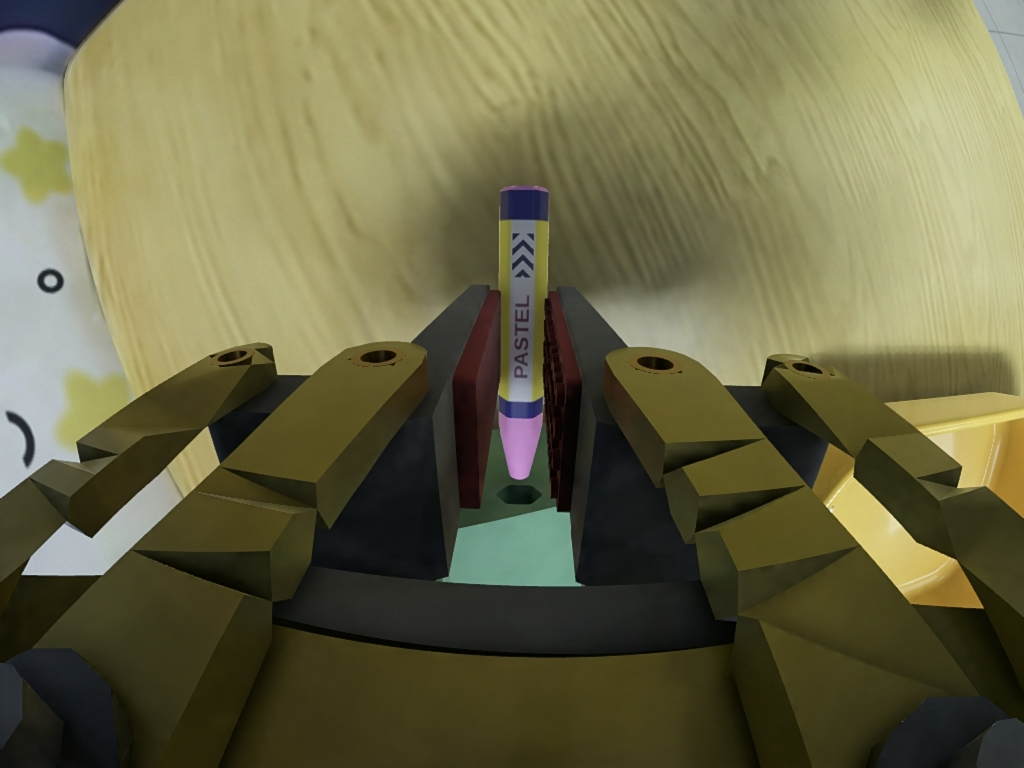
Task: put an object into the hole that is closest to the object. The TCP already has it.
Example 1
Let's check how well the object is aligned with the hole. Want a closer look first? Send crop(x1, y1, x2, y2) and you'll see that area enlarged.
crop(370, 270, 650, 550)
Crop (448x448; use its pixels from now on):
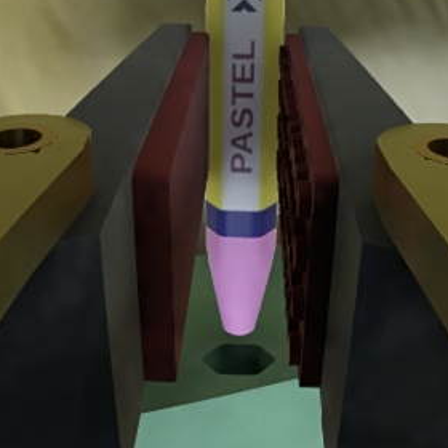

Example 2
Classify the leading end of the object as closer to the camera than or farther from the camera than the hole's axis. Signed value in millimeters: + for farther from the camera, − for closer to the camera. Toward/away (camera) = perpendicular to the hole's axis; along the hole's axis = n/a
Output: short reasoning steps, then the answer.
Leading end at (238, 330), hole at (239, 359)
Gap along the axis ≈ 4.1 mm
Pushed straight in, it lands at (238, 350)
Its miss has a component of 8.2 px farther from the camera
Scale that way ≈ 2.68 px/mm
Offset = 8.2 / 2.68 = 3.1 mm
So: +3.1

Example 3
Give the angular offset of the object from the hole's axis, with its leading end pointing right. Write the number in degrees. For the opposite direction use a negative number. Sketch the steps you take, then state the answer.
Leading end at (238, 330)
50 mm back along its center line: (244, 35)
If it were straight, that would be at (240, 33)
The difference has a component of 4.7 px right
At about 6.56 px/mm, that's 4.7 / 6.56 = 0.7 mm
Its back end leans asin(0.7 / 50) = 1° that way, so its leading end points left
So: -1

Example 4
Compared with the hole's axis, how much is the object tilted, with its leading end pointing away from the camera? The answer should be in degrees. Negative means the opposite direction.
+4

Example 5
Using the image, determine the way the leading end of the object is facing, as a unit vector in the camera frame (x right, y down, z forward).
[-0.01, 0.95, 0.31]

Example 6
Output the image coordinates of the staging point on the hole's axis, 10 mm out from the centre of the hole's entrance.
(239, 305)

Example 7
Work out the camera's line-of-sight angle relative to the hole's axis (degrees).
62
